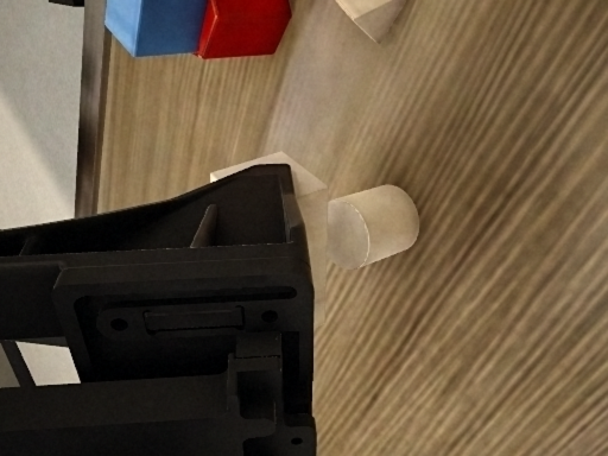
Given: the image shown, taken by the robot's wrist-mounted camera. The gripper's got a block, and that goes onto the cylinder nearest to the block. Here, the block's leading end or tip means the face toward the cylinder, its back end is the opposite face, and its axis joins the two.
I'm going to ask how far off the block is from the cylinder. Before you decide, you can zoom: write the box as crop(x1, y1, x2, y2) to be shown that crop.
crop(200, 110, 470, 380)
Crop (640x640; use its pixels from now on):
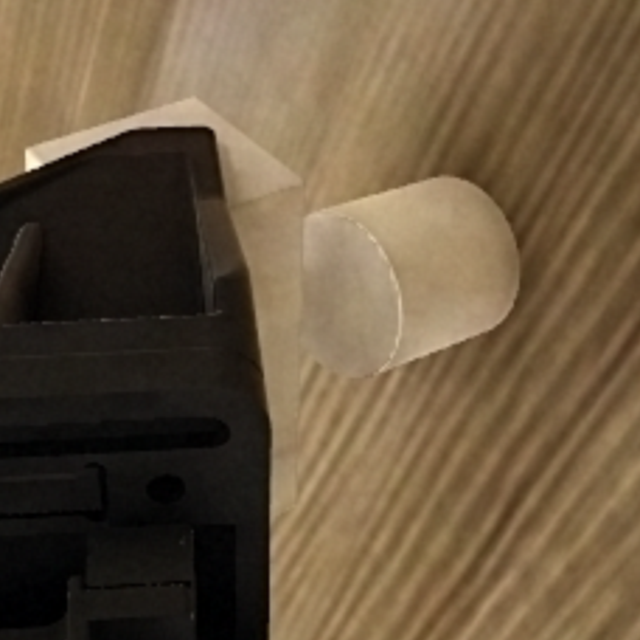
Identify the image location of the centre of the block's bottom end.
(247, 308)
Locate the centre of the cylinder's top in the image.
(336, 296)
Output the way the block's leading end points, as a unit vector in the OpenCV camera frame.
[0.84, -0.32, 0.44]
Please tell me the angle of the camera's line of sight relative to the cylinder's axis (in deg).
49
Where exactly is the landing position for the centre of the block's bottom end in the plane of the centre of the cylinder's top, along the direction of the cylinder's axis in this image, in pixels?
(339, 278)
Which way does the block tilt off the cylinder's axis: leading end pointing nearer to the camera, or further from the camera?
nearer
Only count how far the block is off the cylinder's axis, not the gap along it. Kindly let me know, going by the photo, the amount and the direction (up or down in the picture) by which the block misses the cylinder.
Up, 2.6 mm
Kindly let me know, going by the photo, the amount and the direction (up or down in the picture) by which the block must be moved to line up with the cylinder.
Down, 2.6 mm
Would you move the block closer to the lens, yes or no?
No
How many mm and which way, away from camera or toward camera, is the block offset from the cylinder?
2.2 mm toward the camera.
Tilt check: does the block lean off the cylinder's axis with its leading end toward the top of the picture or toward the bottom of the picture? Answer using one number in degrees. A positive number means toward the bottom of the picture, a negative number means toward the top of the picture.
-3
